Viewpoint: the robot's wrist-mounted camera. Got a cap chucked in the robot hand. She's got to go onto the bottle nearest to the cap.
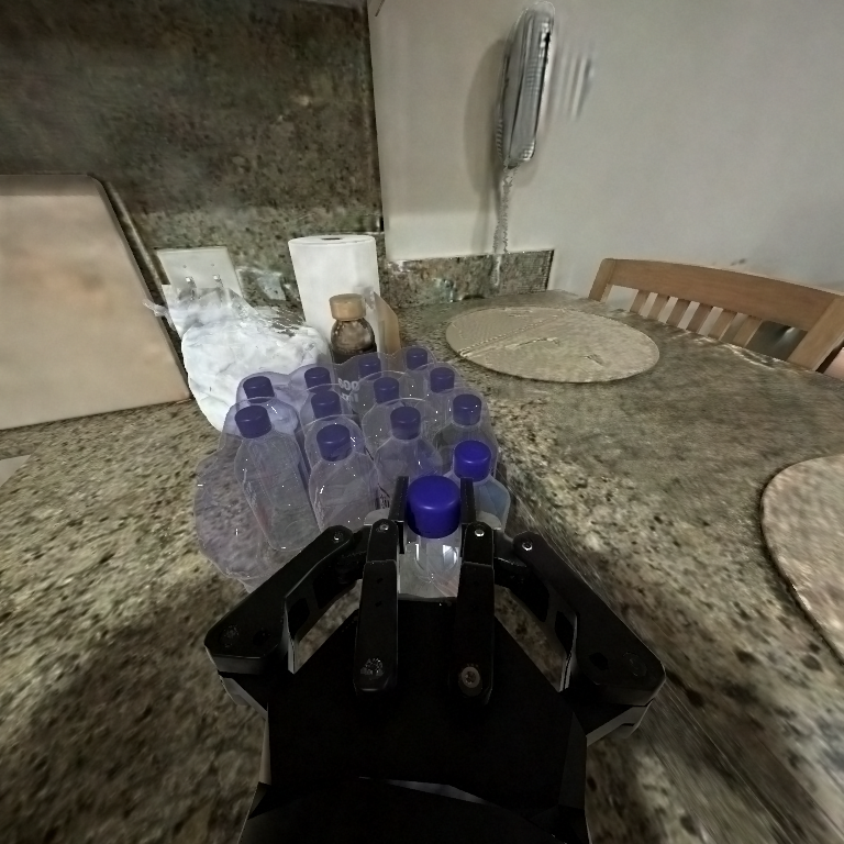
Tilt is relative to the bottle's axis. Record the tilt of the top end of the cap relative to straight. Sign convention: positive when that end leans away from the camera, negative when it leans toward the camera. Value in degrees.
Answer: 8.8°

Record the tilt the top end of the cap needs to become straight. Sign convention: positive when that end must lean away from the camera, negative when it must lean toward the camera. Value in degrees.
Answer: -8.8°

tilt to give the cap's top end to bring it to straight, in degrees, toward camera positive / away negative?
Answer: +8.8°

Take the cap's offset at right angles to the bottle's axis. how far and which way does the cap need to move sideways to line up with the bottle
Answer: 1.7 mm right

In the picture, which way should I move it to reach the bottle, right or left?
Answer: right
